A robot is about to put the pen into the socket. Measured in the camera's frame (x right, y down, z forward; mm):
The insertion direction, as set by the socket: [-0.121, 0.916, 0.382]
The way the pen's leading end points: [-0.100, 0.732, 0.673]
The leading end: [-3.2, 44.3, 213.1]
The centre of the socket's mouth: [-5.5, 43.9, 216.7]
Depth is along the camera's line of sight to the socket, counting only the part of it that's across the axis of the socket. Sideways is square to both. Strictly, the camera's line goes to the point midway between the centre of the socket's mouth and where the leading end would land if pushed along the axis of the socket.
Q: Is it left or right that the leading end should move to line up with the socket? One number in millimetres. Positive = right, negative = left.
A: -2.3
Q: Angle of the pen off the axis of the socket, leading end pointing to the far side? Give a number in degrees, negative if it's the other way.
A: +19.9
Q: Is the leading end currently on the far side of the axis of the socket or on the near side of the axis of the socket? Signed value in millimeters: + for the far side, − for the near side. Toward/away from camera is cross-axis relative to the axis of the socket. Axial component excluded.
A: -3.4
